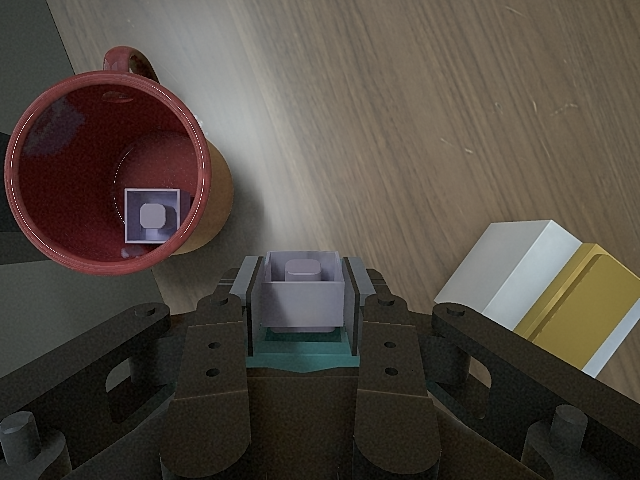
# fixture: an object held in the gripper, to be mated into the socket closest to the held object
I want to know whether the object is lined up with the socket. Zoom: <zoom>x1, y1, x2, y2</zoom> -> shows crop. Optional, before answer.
<zoom>170, 220, 370, 420</zoom>
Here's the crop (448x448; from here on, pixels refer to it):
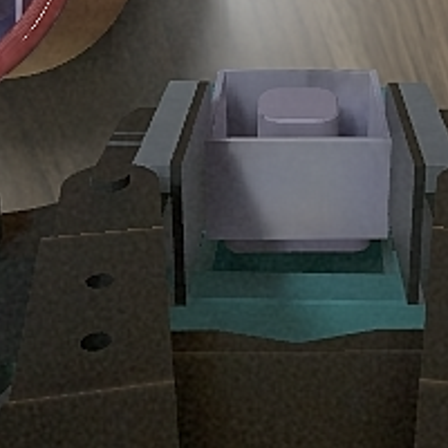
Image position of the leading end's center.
(297,213)
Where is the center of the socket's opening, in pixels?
(298,222)
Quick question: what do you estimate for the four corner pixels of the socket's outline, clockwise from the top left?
(218,179), (383,182), (396,274), (194,271)
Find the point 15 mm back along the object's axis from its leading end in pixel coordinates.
(298,144)
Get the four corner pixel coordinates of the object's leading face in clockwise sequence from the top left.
(233,179), (361,179), (371,253), (223,254)
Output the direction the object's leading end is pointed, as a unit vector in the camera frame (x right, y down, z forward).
[-0.02, 0.94, 0.35]
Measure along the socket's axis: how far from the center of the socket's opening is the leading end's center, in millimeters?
2 mm
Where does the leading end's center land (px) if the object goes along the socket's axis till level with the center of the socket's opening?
(297,223)
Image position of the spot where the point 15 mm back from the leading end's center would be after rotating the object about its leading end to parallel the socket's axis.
(298,142)
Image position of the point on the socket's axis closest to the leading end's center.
(298,212)
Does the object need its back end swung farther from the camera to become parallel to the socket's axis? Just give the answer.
Yes
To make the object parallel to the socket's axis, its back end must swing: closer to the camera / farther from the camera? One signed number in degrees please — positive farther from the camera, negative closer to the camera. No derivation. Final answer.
3
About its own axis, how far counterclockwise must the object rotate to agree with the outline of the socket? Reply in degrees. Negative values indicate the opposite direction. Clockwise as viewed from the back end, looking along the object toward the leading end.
-2
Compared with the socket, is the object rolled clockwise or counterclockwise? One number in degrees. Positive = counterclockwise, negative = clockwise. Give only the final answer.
2
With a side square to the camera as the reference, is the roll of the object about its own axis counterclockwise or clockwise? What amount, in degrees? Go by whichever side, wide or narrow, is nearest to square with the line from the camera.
0 deg
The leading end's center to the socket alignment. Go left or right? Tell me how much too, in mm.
0 mm
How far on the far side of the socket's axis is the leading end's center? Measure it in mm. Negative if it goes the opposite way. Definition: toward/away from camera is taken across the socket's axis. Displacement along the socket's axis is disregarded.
0
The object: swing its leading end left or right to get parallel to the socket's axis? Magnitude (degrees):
0 deg
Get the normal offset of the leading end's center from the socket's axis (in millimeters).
0
